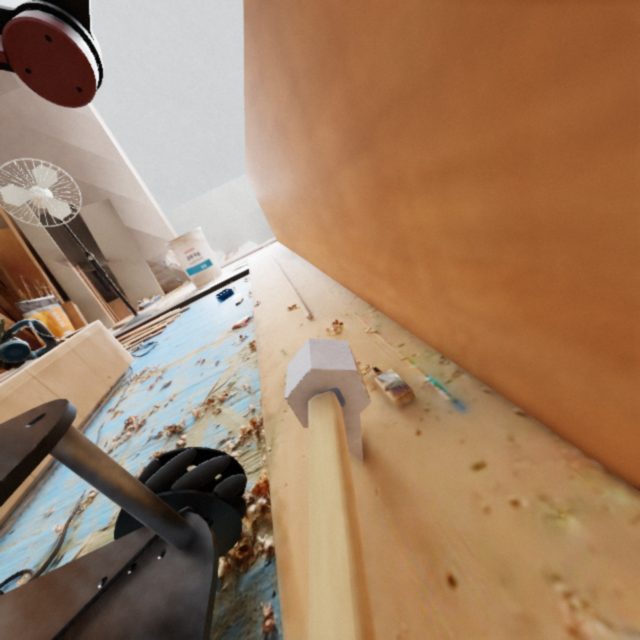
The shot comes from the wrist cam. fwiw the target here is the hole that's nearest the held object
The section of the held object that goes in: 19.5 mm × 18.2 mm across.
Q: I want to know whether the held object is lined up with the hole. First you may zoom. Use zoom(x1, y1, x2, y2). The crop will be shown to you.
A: zoom(230, 350, 400, 520)
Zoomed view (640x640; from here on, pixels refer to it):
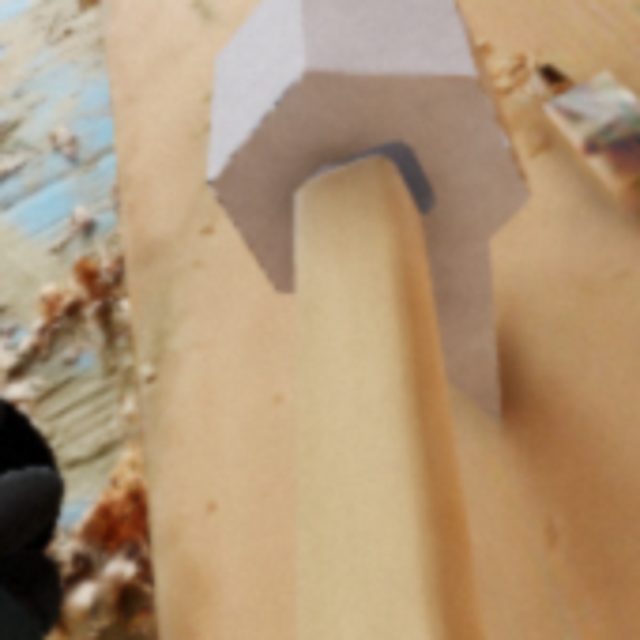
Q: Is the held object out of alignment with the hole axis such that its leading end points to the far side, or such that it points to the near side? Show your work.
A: If it were straight, the held object would be seen about 43° from end-on
It's seen about 38° from end-on
Its tail end leans 43 - 38 = 5° to the near side, so its leading end points to the far side
Final answer: Far side
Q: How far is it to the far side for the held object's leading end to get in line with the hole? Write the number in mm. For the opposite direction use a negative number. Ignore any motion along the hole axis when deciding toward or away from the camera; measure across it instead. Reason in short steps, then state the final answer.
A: Leading end at x=357, y=197, hole at x=373, y=191
Gap along the axis ≈ 3.8 mm
Pushed straight in, it lands at x=355, y=183
Its miss has a component of 10.8 px to the near side
Scale that way ≈ 4.11 px/mm
Offset = 10.8 / 4.11 = 2.6 mm
Final answer: 2.6
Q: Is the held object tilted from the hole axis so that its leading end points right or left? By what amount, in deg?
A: 2° right
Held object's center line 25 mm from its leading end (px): x=365, y=297
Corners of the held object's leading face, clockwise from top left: x=294, y=181, x=384, y=145, x=419, y=213, x=331, y=247
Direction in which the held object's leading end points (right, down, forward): [-0.03, -0.36, 0.93]
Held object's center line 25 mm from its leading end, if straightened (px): x=371, y=305
